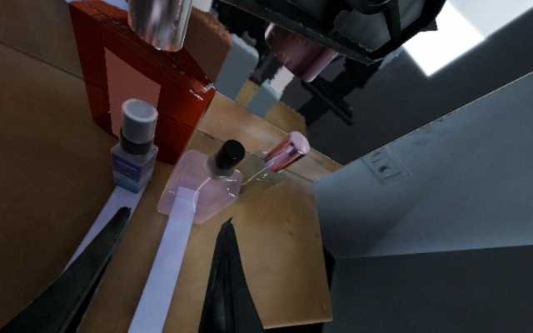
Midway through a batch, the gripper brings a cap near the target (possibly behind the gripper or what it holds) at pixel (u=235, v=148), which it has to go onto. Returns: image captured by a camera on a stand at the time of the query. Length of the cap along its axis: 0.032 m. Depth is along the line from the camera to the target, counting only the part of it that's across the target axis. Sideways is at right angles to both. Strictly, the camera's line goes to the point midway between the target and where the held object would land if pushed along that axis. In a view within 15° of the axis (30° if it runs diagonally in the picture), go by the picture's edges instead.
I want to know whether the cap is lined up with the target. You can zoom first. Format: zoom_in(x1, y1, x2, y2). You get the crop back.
zoom_in(140, 0, 320, 180)
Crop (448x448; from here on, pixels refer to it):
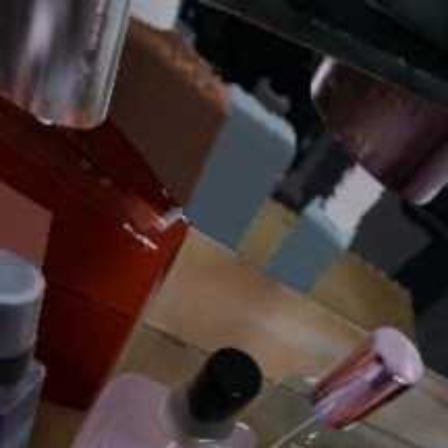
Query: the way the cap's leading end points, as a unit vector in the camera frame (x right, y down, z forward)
[-0.58, 0.44, 0.69]
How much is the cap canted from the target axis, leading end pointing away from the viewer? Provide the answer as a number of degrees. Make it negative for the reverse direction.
0
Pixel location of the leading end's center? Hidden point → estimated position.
(374, 142)
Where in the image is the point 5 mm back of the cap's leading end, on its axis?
(404, 102)
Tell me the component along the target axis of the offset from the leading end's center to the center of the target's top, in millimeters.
42 mm
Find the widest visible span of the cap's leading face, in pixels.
168 px
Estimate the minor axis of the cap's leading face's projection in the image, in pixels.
48 px
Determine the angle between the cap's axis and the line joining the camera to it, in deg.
75°
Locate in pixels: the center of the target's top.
(237, 370)
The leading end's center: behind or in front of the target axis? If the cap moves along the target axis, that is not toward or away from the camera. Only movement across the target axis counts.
behind
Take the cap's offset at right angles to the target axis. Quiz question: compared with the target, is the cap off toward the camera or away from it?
Away from it
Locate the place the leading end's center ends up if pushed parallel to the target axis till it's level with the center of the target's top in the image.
(223, 338)
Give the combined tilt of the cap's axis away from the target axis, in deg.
0°
